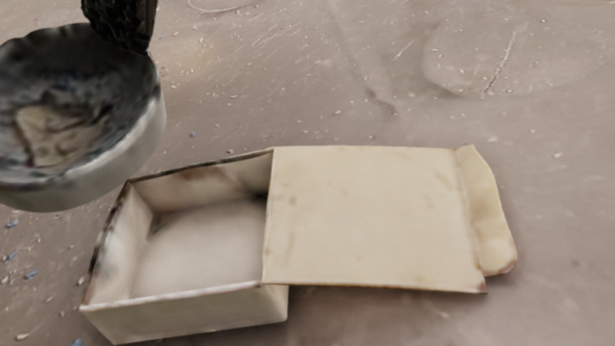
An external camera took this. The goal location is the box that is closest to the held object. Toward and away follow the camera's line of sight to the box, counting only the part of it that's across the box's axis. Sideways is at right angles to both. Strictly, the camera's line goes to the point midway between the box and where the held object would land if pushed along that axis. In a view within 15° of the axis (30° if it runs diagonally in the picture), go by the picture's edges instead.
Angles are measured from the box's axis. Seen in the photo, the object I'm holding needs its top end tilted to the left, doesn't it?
Yes
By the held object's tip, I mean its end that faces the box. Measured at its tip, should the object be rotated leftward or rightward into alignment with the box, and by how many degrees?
Rightward, 4°
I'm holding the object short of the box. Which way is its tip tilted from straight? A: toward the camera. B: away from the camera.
B
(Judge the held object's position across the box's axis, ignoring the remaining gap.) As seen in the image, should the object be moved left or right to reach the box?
Right
